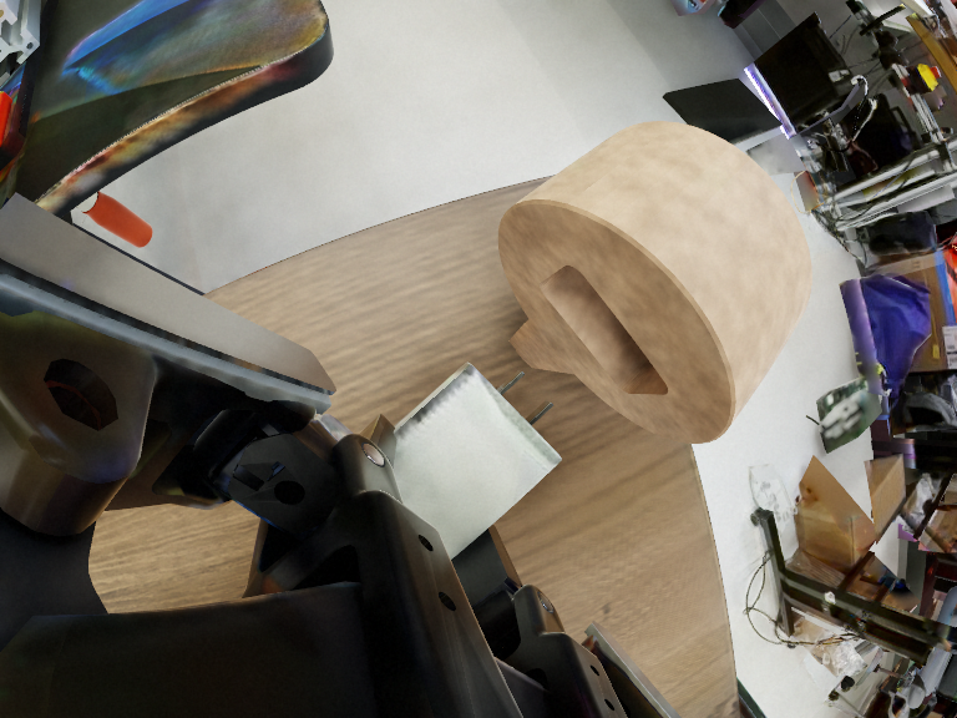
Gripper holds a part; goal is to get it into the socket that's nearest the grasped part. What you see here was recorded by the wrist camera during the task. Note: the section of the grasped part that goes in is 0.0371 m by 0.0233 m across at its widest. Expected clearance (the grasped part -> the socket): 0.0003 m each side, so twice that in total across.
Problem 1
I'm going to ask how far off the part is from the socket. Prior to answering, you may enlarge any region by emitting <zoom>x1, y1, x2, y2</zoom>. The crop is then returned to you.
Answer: <zoom>340, 170, 810, 640</zoom>
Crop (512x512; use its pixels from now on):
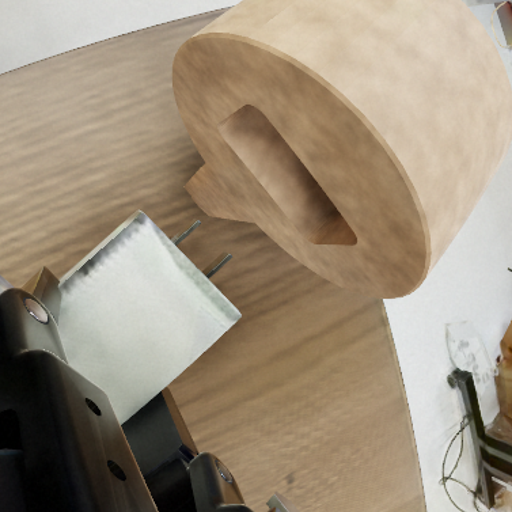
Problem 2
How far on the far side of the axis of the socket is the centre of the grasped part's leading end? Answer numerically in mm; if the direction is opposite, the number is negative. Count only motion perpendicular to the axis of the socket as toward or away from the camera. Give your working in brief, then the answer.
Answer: Leading end at (213, 237), socket at (285, 181)
Gap along the axis ≈ 14.5 mm
Pushed straight in, it lands at (251, 201)
Its miss has a component of 37.8 px farther from the camera
Scale that way ≈ 1.49 px/mm
Offset = 37.8 / 1.49 = 25.4 mm
=> 25.4
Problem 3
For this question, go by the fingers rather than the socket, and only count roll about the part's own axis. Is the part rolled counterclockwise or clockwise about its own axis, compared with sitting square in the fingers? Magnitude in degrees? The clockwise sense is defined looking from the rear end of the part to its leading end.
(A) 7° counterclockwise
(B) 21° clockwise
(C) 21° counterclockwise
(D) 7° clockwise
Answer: A
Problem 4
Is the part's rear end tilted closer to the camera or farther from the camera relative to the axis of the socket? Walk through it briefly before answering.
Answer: Leading end at (213, 237)
50 mm back along its center line: (74, 363)
If it were straight, that would be at (71, 365)
The difference has a component of 3.3 px farther from the camera
At about 0.67 px/mm, that's 3.3 / 0.67 = 4.9 mm
Its rear end leans asin(4.9 / 50) = 6° that way, so its leading end points closer to the camera
=> Farther
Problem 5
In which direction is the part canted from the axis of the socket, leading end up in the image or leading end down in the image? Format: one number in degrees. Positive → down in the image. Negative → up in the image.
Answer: 0
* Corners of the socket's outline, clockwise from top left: (213, 126), (252, 99), (363, 245), (308, 243)
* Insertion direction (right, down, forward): [0.74, -0.65, 0.17]
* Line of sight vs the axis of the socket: 66°
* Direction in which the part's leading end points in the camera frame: [0.74, -0.67, 0.07]
